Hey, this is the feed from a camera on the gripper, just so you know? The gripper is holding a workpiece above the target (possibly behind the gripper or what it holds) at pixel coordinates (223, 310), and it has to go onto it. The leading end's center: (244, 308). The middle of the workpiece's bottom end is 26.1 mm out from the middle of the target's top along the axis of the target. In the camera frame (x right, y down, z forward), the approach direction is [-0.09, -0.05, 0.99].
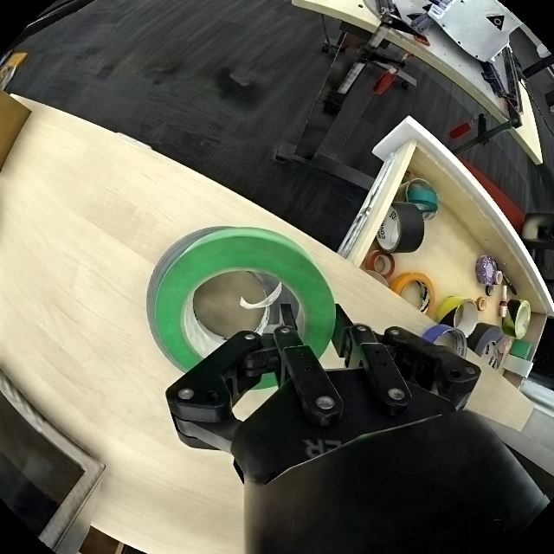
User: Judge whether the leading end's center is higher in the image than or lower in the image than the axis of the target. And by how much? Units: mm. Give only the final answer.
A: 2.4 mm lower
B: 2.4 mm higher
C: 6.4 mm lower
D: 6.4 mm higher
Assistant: D
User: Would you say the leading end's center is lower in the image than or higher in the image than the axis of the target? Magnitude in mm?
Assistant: 6.4 mm higher
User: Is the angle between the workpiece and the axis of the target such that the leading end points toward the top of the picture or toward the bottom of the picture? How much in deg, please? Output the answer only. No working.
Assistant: 19.0° up
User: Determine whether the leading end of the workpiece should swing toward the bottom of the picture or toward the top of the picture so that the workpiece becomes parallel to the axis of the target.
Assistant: Down
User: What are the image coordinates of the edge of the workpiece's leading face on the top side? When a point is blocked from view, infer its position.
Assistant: (241, 225)
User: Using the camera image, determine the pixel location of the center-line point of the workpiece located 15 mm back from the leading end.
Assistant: (242, 319)
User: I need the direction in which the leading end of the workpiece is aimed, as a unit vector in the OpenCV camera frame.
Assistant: [-0.04, -0.37, 0.93]
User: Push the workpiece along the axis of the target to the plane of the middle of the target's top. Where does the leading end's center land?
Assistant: (245, 303)
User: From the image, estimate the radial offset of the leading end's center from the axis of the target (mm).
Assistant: 19.7
